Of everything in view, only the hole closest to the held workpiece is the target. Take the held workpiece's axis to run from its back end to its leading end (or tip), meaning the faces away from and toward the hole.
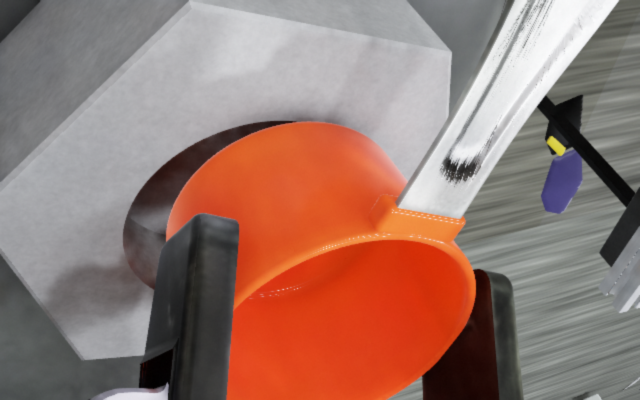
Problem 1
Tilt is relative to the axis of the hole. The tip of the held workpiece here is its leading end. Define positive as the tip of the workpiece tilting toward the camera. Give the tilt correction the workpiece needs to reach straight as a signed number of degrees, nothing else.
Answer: 4
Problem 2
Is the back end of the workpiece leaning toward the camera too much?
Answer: Yes
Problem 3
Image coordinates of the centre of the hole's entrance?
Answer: [251, 221]
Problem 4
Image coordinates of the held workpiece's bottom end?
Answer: [283, 214]
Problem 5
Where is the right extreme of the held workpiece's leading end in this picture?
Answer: [388, 168]
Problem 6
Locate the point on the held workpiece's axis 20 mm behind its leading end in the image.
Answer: [314, 282]
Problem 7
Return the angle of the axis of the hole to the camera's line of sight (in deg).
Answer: 50
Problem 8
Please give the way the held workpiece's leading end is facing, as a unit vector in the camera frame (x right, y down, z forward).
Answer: [-0.34, -0.64, 0.69]
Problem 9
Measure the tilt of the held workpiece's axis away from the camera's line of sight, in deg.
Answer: 46
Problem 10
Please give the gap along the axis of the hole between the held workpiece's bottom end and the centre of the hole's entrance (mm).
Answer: 2
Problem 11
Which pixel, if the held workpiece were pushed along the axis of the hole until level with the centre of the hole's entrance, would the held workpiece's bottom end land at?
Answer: [280, 208]
